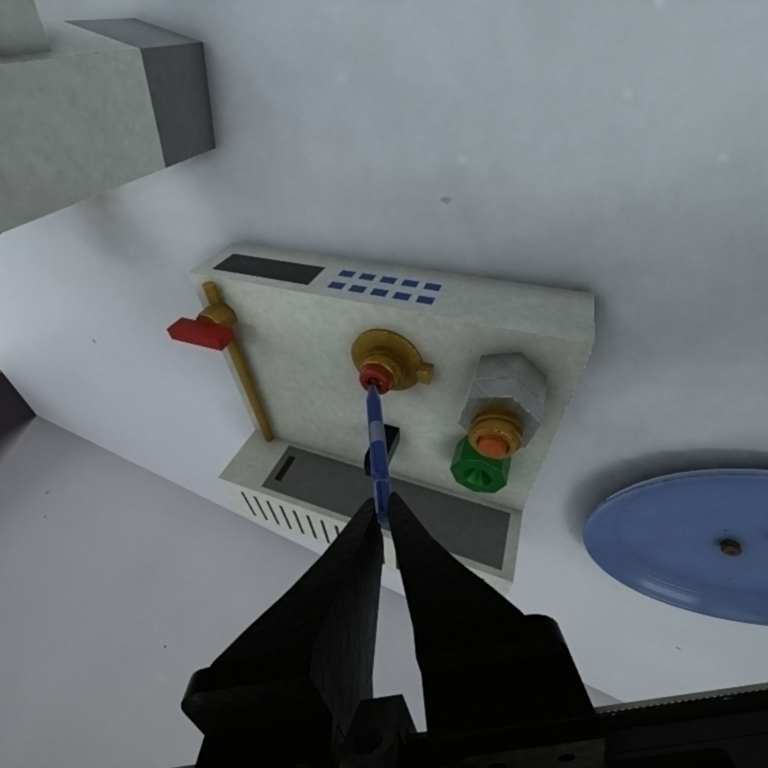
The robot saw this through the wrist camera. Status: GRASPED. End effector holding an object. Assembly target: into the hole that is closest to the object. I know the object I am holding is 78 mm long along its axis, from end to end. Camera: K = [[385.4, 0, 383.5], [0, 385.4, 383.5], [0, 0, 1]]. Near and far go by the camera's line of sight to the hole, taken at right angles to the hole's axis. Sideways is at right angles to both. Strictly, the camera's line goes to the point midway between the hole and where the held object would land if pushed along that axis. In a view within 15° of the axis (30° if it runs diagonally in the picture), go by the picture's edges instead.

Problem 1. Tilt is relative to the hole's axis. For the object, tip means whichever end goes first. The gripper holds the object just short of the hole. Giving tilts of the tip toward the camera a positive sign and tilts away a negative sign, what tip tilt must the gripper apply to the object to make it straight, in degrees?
+12°
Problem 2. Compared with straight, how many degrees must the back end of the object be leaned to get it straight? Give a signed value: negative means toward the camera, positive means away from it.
+12°
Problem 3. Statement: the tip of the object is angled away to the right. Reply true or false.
false
